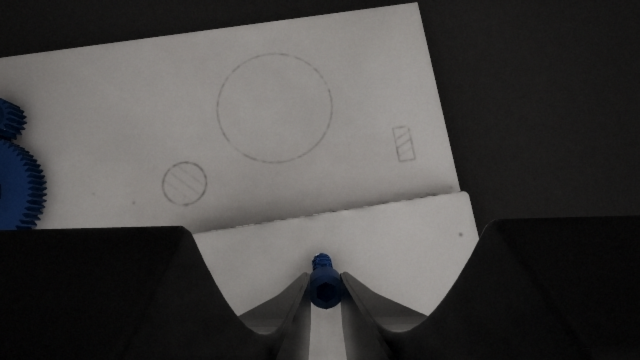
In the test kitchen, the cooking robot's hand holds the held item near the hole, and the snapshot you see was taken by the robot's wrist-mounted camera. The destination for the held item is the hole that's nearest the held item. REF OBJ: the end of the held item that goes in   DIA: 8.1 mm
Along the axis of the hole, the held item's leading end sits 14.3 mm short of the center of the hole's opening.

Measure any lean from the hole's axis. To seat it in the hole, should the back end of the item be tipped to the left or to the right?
left
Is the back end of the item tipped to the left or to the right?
right
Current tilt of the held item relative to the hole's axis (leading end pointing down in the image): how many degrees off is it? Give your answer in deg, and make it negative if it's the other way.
-18
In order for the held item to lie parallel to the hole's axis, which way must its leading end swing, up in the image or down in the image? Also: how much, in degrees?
18° down
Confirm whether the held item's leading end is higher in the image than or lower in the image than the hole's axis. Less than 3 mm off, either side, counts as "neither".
neither
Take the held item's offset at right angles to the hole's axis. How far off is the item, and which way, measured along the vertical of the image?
1.1 mm toward the top
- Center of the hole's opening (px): (321, 263)
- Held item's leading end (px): (321, 262)
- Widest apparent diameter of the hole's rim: 20 px
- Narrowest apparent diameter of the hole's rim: 19 px
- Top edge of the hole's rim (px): (321, 253)
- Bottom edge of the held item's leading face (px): (321, 271)
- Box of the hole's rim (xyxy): [311, 253, 331, 273]
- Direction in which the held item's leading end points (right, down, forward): [-0.05, -0.14, 0.99]
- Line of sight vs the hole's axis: 3°
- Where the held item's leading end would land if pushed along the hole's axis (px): (321, 260)
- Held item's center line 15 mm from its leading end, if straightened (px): (322, 264)
